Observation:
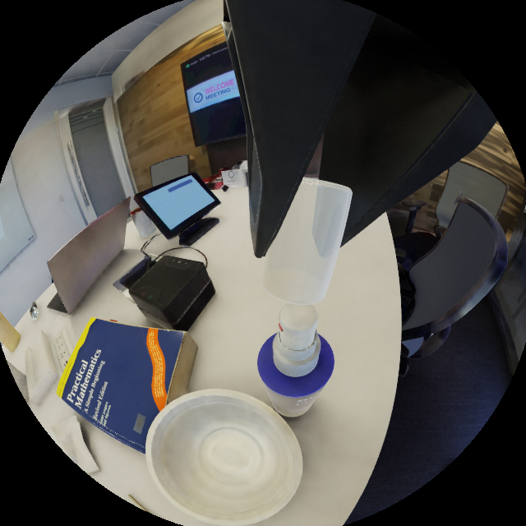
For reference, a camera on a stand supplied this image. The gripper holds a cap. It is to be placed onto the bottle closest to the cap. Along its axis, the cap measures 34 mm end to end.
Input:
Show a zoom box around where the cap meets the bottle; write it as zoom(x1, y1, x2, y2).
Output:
zoom(90, 130, 370, 410)
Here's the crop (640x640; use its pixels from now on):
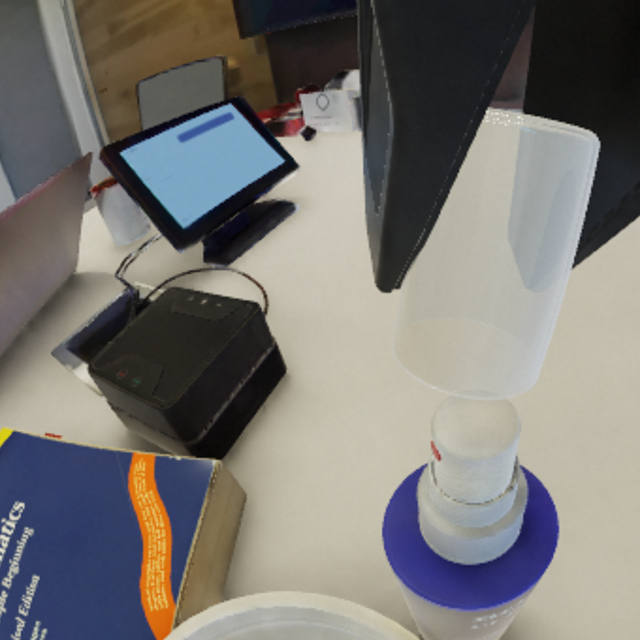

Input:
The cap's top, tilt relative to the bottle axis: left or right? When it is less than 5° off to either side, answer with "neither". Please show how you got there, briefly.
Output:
Lower end at (466, 353)
30 mm back along its center line: (509, 146)
If it were straight, that would be at (461, 152)
The difference has a component of 50.7 px right
At about 8.57 px/mm, that's 50.7 / 8.57 = 5.9 mm
Its top leans asin(5.9 / 30) = 11° that way, so its lower end points left
=> right

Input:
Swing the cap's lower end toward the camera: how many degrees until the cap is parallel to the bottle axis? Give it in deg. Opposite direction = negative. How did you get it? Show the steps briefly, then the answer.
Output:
If it were straight, the cap would be seen about 46° from end-on
It's seen about 60° from end-on
Its top leans 60 - 46 = 14° away from the camera, so its lower end points toward the camera
=> -14

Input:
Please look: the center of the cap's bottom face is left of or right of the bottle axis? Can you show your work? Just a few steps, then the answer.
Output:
Lower end at (466, 353), bottle at (476, 421)
Gap along the axis ≈ 22.6 mm
Pushed straight on, it lands at (465, 440)
Its miss has a component of 9.6 px left
Scale that way ≈ 5.32 px/mm
Offset = 9.6 / 5.32 = 1.8 mm
=> left

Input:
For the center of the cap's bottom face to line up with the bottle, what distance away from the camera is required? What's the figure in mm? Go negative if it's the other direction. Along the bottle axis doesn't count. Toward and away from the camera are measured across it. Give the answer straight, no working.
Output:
4.4

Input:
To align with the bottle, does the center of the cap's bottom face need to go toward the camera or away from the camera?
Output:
away

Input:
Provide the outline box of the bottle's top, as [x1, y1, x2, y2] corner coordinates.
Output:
[430, 387, 521, 460]

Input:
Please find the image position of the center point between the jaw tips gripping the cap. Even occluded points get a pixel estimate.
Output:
(453, 258)

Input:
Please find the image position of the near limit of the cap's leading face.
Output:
(468, 399)

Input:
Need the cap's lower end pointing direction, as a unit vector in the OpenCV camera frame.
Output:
[-0.12, 0.89, 0.43]

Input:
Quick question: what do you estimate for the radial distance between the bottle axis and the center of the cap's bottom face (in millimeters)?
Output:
4.7 mm
